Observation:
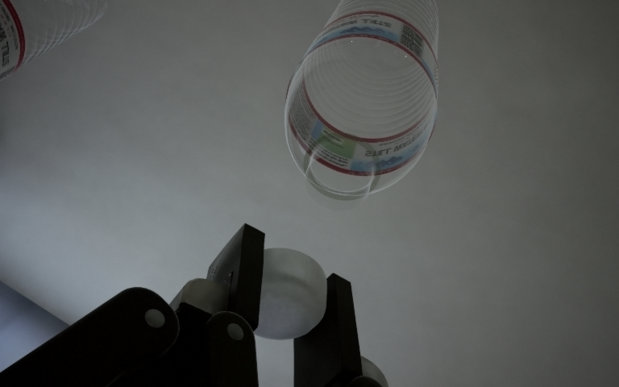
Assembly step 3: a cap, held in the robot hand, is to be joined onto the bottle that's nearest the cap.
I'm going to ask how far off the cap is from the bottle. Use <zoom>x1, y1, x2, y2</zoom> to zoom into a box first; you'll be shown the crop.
<zoom>170, 80, 420, 330</zoom>
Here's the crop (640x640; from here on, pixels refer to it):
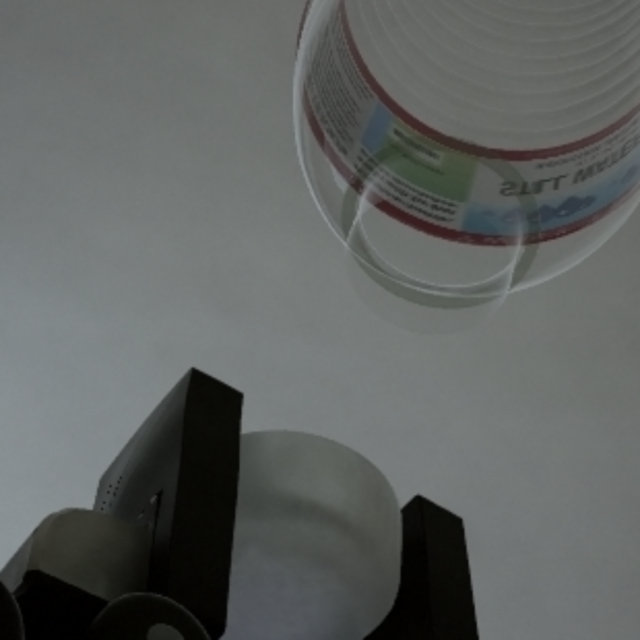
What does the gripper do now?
Tilt the cap's tail end 11 degrees to the left and 3 degrees further from the camera, pivoting on its leading end. Shift the cap 7 mm to the right and 17 mm nearer to the camera. Then push it straight on.
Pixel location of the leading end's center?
[281, 518]
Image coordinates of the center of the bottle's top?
[427, 266]
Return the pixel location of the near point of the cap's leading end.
[308, 429]
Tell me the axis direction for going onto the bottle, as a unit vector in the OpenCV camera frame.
[0.21, -0.56, 0.80]
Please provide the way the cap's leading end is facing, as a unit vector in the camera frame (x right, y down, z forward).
[0.01, -0.57, 0.82]
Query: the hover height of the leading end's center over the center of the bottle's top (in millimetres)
35 mm
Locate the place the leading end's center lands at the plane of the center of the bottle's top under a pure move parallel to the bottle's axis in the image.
[345, 343]
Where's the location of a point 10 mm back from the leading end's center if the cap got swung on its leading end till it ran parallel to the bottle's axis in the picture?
[259, 579]
